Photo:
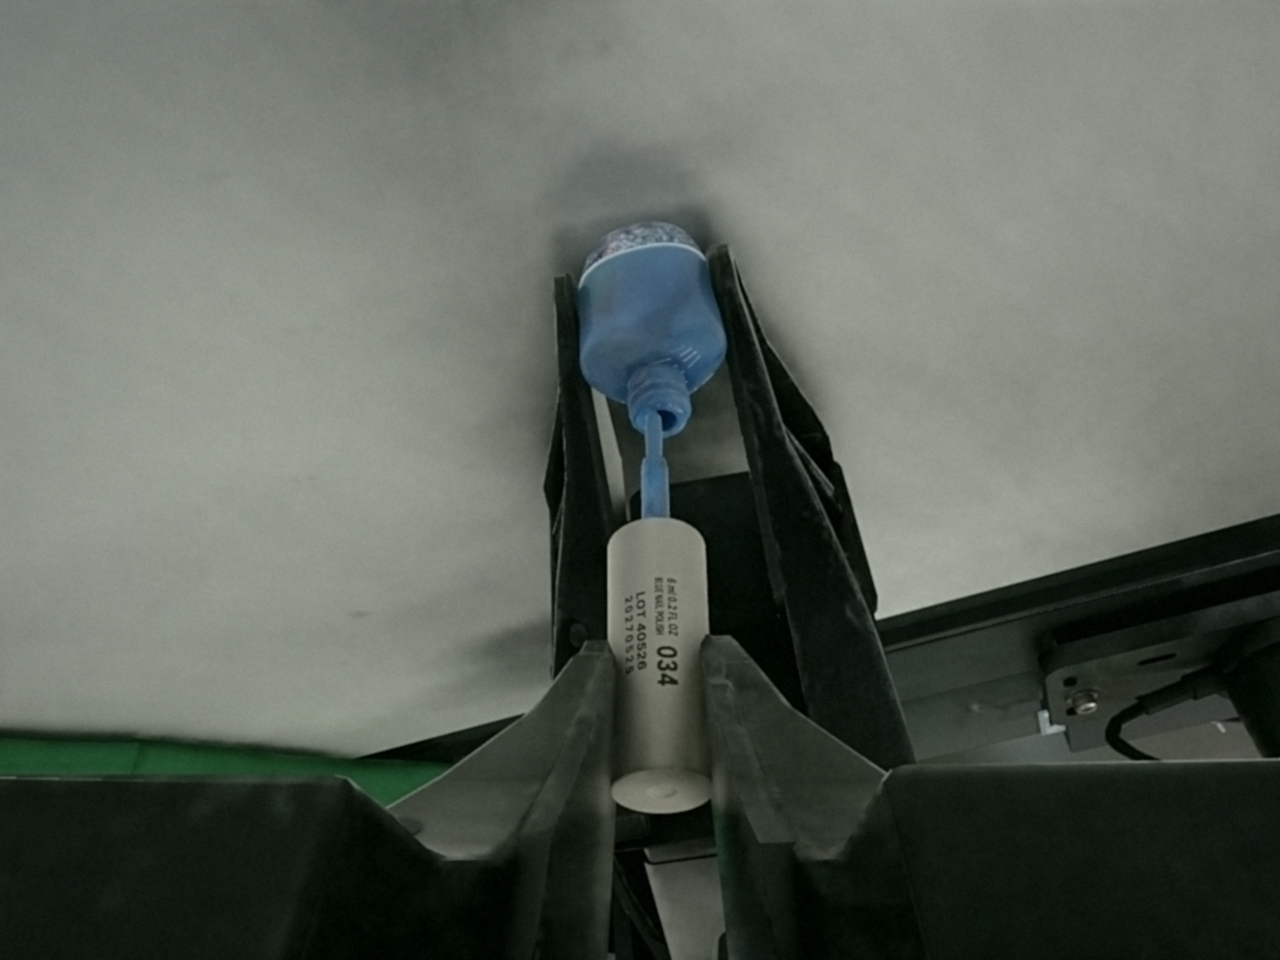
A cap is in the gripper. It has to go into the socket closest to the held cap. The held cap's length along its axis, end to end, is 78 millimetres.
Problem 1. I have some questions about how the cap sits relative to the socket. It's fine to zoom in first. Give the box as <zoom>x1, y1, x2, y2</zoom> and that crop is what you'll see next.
<zoom>540, 340, 740, 540</zoom>
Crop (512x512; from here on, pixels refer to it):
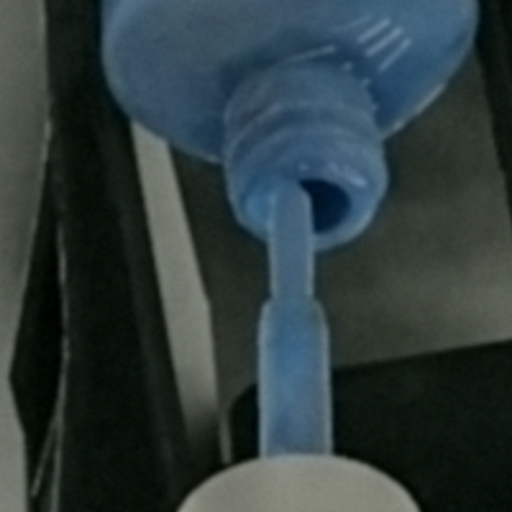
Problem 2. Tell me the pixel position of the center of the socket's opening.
(310, 207)
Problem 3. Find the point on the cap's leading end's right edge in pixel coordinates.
(307, 185)
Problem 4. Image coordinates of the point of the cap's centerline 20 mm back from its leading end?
(294, 377)
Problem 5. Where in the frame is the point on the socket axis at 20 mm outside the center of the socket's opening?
(337, 407)
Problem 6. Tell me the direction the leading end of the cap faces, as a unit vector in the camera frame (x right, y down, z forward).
[-0.01, -0.73, 0.68]
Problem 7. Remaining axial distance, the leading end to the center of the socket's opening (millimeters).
1.5 mm
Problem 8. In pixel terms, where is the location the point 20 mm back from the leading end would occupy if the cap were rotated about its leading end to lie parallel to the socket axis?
(316, 390)
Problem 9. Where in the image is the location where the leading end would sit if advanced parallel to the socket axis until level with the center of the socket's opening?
(287, 172)
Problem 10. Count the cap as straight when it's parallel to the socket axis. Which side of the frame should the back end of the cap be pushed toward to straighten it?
Right
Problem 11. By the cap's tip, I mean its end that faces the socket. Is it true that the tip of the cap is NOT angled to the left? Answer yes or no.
yes
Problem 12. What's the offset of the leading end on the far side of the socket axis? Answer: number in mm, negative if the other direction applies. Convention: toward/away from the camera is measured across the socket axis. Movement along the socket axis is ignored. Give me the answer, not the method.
-4.4
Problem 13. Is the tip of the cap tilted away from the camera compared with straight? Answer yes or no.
yes
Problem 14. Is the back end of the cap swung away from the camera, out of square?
No
